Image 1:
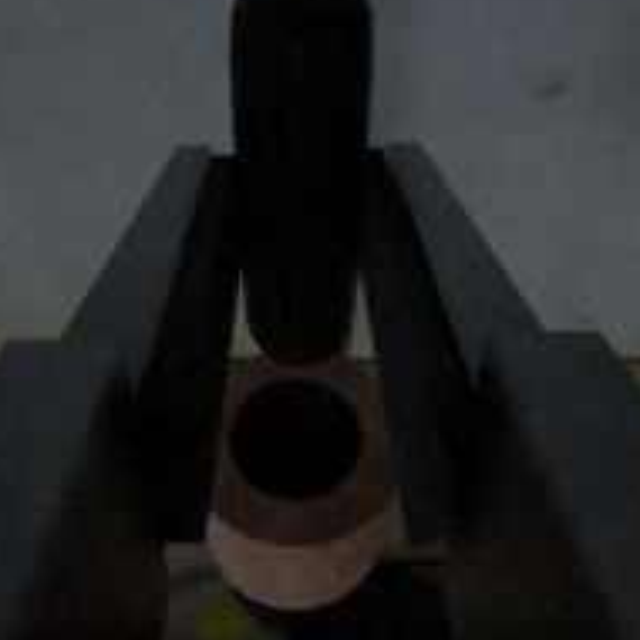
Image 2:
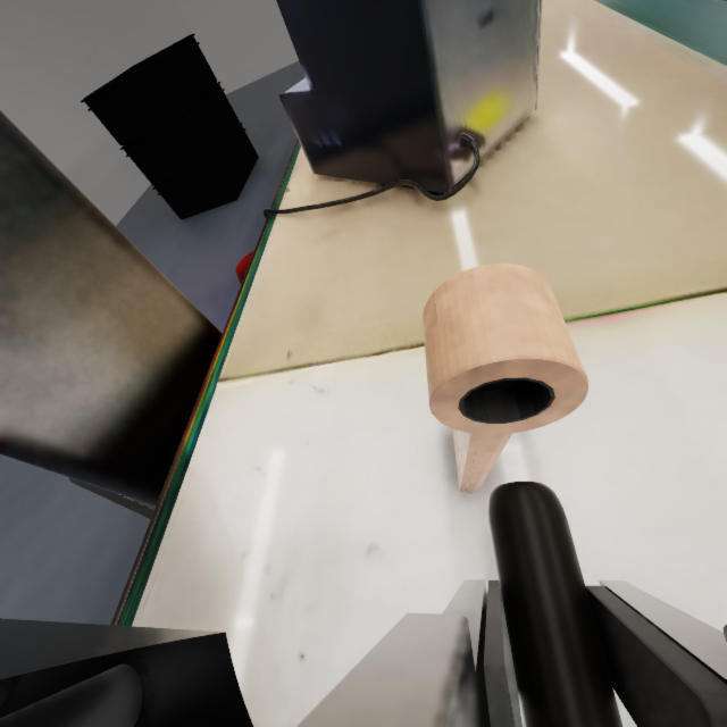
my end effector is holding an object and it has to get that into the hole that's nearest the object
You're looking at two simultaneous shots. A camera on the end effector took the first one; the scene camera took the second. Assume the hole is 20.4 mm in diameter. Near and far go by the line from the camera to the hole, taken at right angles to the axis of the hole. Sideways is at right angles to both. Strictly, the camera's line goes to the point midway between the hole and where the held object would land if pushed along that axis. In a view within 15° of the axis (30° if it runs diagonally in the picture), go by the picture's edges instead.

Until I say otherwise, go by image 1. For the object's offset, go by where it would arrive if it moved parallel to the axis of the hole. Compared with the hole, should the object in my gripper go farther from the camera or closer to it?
It should go closer to the camera.
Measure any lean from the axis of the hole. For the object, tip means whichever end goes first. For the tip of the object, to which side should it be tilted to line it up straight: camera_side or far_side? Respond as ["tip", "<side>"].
["tip", "camera_side"]
